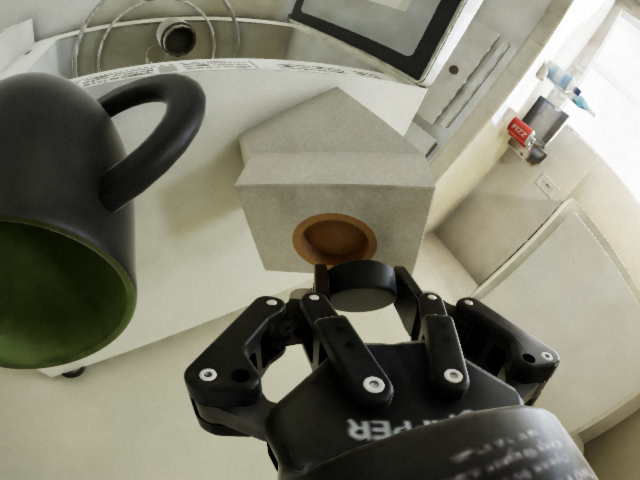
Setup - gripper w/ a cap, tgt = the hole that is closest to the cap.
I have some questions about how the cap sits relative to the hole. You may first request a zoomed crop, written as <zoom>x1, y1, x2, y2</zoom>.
<zoom>210, 160, 430, 380</zoom>
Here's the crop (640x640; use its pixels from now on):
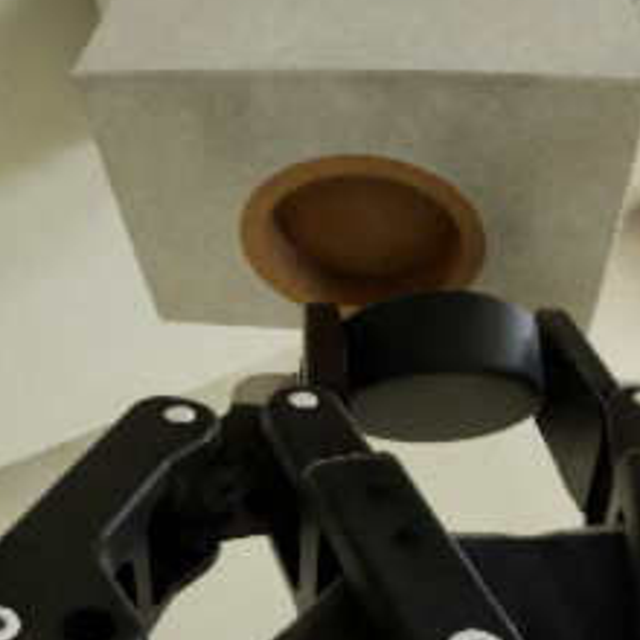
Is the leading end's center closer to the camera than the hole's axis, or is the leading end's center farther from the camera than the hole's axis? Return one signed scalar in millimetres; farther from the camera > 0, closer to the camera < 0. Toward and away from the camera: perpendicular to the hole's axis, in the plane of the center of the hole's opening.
6
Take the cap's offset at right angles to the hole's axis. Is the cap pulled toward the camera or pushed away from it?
pushed
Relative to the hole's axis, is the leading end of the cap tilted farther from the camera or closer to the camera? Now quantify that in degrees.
closer, 10 degrees
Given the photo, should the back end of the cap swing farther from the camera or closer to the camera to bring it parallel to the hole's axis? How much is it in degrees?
closer, 10 degrees
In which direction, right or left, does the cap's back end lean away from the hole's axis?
right
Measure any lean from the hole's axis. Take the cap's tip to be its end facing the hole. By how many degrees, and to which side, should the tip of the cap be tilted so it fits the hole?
6° to the right
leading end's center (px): (434, 335)
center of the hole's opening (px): (361, 247)
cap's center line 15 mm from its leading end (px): (438, 402)
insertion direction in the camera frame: [0.12, -0.73, 0.67]
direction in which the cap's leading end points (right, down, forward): [0.02, -0.84, 0.55]
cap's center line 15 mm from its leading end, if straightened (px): (431, 397)
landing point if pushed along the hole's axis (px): (436, 271)
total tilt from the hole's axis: 11 degrees
